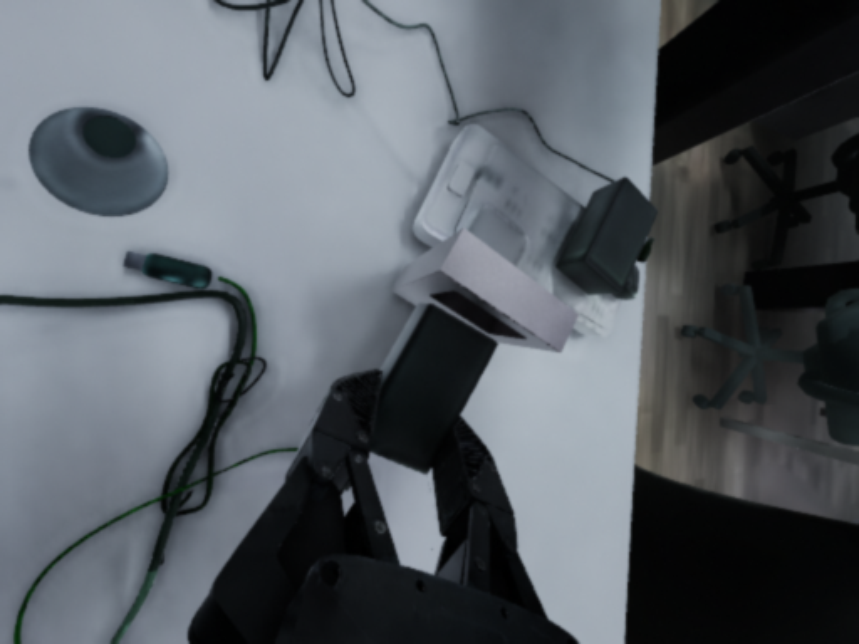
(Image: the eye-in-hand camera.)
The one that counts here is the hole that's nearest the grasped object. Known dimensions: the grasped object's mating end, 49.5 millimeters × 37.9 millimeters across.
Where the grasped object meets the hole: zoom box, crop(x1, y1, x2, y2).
crop(370, 220, 630, 480)
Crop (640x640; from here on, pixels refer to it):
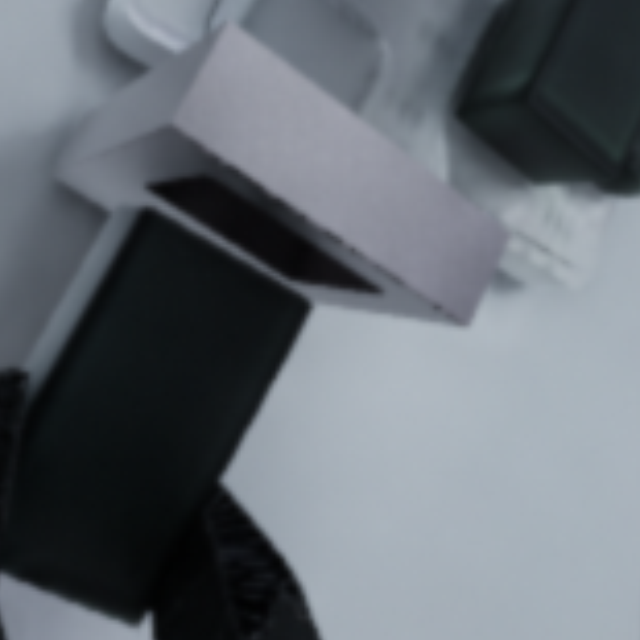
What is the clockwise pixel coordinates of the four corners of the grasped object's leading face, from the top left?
(119, 200), (145, 200), (317, 300), (263, 283)
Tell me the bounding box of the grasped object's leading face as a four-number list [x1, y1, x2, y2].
[119, 200, 317, 300]
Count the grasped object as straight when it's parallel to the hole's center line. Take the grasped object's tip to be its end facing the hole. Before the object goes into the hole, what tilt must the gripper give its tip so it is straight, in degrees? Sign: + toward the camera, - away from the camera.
-6°
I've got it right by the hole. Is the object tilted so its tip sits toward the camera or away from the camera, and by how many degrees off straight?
Tip toward the camera, 6°
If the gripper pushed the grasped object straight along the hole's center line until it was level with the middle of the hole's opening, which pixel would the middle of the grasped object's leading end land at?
(224, 223)
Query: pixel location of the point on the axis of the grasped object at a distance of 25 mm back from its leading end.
(164, 332)
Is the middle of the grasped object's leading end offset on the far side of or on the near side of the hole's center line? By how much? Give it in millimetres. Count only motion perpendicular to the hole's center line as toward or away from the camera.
Can't tell exactly from this view: probably between 5.0 mm to the near side and 13.0 mm to the far side. I'd look again from closer, or from another side.
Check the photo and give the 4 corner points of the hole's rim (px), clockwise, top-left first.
(141, 185), (206, 172), (391, 295), (294, 284)
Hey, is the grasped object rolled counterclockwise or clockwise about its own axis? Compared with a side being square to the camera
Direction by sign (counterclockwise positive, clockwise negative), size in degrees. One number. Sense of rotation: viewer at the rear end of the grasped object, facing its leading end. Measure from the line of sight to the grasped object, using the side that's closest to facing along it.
-16
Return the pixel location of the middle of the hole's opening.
(257, 237)
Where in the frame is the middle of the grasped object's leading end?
(211, 247)
